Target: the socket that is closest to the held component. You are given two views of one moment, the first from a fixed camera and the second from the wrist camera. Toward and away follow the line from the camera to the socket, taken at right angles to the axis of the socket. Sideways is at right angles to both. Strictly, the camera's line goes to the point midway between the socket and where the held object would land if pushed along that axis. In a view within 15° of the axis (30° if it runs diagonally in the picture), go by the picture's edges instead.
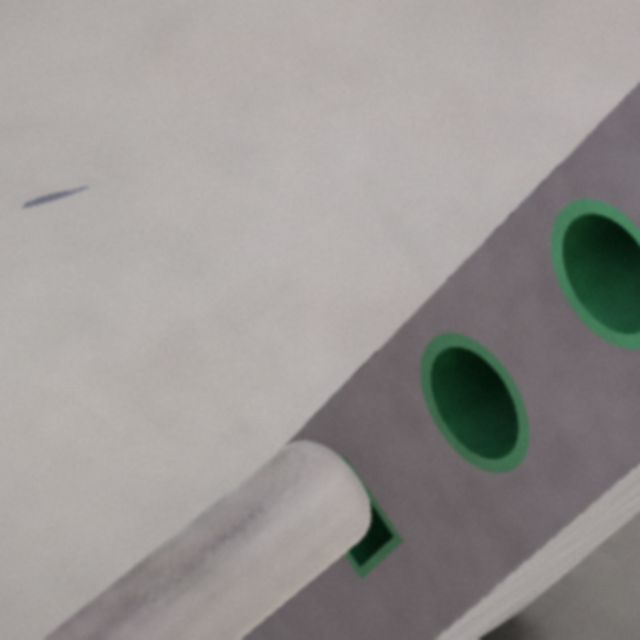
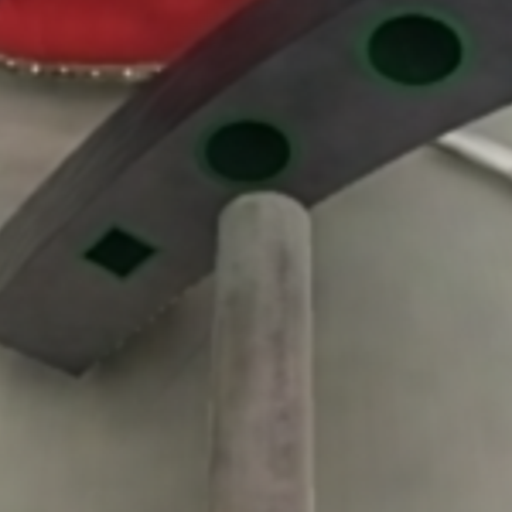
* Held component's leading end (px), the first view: (337, 481)
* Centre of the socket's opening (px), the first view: (474, 403)
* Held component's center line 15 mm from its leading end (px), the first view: (248, 553)
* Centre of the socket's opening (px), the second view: (247, 152)
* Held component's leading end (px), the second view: (264, 213)
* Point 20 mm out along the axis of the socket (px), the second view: (246, 205)
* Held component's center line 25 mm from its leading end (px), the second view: (262, 322)
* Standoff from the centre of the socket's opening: 25.9 mm
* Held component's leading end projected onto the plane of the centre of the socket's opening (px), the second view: (264, 142)
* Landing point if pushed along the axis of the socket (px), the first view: (489, 392)
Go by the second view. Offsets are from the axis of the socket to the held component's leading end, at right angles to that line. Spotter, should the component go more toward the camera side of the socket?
No
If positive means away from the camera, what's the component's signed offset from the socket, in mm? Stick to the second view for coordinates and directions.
-2.6 mm
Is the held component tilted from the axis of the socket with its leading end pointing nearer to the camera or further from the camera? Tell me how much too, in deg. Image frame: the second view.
Nearer, 10 degrees
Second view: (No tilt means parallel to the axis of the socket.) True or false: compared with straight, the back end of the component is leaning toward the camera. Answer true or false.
false
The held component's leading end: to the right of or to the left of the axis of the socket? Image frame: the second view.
Right
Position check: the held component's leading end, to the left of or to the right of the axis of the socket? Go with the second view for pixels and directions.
Right
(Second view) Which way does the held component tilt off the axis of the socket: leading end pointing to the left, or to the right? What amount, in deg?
0 degrees
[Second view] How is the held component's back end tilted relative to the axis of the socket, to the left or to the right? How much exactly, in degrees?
0 degrees
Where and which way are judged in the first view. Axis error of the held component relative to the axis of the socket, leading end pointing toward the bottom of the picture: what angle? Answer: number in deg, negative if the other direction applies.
-8
